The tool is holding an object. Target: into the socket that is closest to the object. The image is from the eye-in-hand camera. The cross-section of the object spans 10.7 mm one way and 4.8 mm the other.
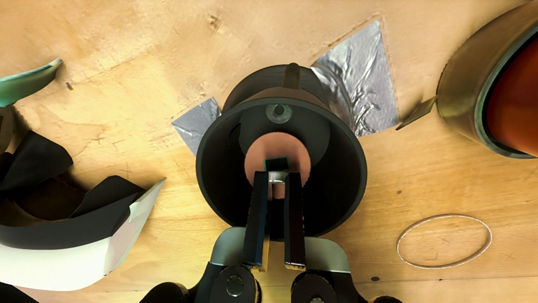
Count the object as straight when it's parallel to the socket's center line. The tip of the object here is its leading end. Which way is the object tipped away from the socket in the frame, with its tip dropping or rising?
dropping

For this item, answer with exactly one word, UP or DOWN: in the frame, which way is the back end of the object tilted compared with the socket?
UP

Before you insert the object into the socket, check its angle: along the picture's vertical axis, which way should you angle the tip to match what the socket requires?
Up

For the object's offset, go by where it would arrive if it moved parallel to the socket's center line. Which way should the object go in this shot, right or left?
It should go left.

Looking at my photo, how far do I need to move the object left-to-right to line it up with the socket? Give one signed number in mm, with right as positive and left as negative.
-3 mm

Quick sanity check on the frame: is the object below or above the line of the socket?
Below

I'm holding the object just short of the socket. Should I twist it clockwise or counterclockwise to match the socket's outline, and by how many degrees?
Counterclockwise, 10 degrees.

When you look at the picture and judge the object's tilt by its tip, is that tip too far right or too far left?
The tip is too far left.

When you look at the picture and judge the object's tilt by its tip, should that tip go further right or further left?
The tip should go further right.

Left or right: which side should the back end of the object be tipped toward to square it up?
Left
